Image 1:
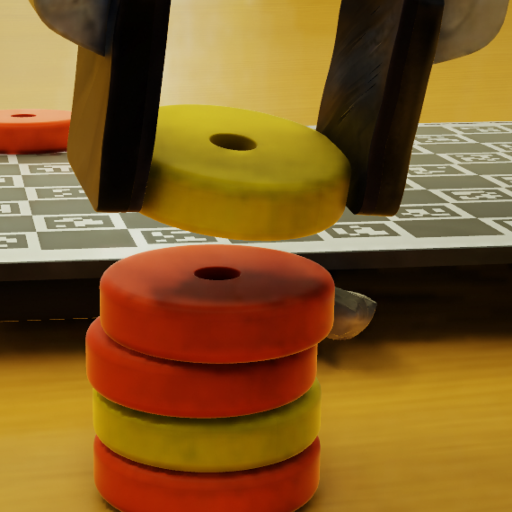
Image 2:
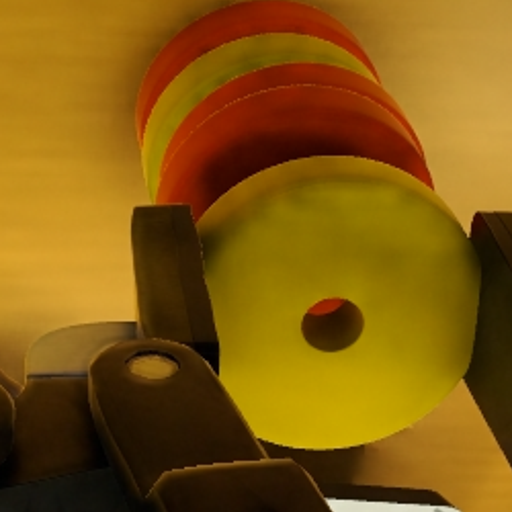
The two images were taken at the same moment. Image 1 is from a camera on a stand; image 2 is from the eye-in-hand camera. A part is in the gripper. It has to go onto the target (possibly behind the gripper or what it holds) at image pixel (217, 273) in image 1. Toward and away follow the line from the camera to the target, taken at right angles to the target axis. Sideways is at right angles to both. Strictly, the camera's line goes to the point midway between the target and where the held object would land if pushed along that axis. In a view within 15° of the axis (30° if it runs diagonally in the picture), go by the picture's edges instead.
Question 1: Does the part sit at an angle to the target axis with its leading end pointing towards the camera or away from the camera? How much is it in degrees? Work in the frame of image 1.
away, 7°
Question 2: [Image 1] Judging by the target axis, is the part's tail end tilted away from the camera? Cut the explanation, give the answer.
no
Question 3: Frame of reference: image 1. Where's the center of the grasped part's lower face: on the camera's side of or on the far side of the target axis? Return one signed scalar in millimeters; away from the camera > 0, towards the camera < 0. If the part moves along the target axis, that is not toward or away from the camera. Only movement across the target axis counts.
-1.1
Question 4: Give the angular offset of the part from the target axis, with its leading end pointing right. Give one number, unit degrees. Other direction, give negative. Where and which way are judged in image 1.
-7
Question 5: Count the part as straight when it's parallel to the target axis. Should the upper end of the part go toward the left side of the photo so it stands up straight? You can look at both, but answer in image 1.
Yes
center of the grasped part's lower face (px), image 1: [225, 196]
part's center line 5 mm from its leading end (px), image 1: [229, 166]
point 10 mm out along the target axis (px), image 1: [217, 213]
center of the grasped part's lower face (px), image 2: [319, 288]
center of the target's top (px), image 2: [301, 236]
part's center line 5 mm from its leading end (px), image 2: [326, 307]
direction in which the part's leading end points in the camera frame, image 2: [-0.01, -0.42, 0.91]
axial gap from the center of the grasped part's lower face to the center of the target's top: 13.0 mm
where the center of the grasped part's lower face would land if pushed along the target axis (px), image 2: [297, 228]
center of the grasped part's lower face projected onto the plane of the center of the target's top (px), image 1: [224, 275]
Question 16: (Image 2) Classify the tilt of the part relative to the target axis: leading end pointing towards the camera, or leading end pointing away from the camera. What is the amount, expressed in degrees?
away, 10°
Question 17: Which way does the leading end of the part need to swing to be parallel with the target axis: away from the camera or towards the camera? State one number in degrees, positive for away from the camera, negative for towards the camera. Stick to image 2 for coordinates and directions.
-10
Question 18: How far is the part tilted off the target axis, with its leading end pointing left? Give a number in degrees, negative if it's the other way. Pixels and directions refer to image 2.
-1
